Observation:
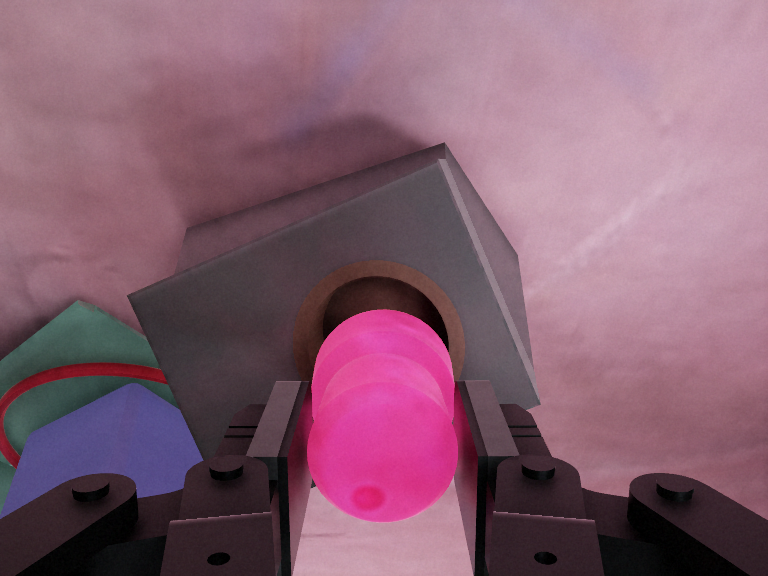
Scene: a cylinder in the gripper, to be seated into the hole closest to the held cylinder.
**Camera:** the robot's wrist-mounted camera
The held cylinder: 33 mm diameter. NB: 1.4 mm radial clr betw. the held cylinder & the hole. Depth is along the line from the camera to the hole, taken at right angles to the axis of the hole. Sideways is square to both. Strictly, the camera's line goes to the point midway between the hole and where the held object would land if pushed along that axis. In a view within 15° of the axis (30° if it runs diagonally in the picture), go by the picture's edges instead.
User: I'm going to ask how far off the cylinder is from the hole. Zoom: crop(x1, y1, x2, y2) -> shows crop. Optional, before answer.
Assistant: crop(260, 246, 590, 576)
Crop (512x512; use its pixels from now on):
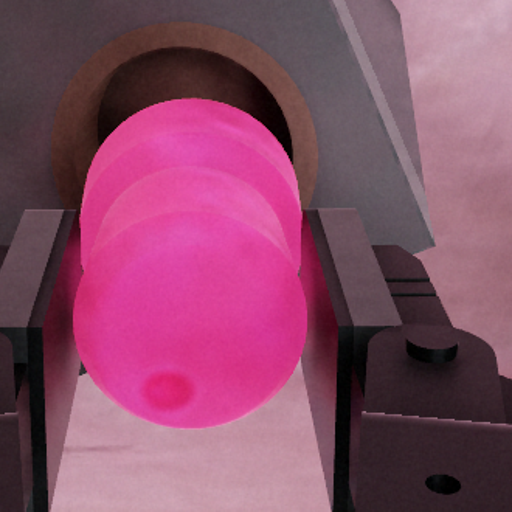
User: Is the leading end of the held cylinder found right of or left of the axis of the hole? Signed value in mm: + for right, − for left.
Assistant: 4
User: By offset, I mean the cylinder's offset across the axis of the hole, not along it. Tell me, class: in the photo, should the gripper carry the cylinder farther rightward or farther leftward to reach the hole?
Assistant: It should carry it farther leftward.
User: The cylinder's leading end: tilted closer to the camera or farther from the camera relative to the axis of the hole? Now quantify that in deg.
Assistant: 0°
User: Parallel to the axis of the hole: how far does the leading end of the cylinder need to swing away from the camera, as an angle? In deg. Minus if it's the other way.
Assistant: 0
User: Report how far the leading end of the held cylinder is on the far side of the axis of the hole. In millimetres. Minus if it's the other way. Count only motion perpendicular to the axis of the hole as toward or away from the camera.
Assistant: 3
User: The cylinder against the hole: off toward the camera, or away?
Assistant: away
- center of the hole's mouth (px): (182, 156)
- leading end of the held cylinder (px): (191, 197)
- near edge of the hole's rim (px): (235, 61)
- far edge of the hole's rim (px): (131, 247)
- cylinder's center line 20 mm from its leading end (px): (190, 246)
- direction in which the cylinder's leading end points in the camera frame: [0.00, -0.24, 0.97]
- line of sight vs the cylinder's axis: 20°
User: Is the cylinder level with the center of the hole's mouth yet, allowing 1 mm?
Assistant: no
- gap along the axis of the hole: 8 mm
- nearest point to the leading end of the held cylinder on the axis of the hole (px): (174, 168)
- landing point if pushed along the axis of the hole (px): (198, 183)
